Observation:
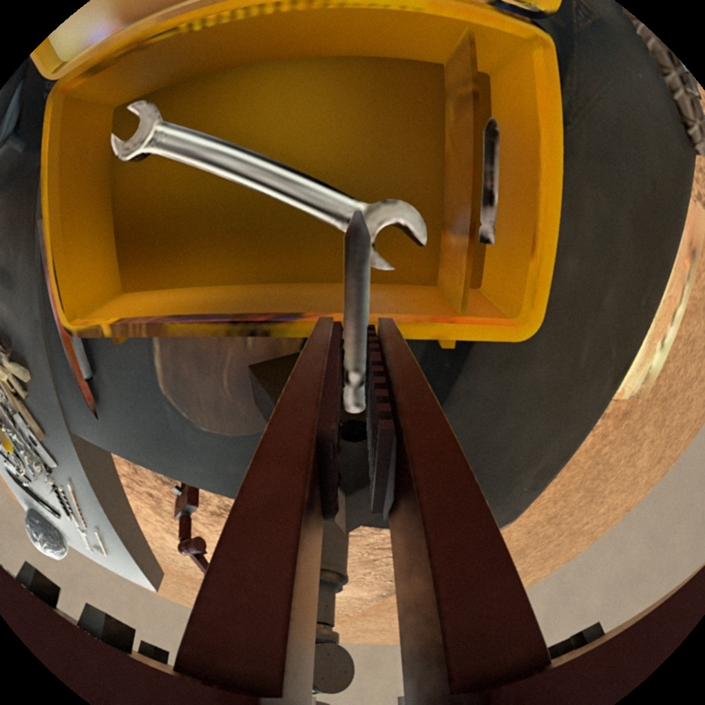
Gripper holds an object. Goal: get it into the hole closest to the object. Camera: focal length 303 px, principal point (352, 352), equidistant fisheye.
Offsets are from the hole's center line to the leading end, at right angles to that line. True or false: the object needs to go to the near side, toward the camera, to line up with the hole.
True
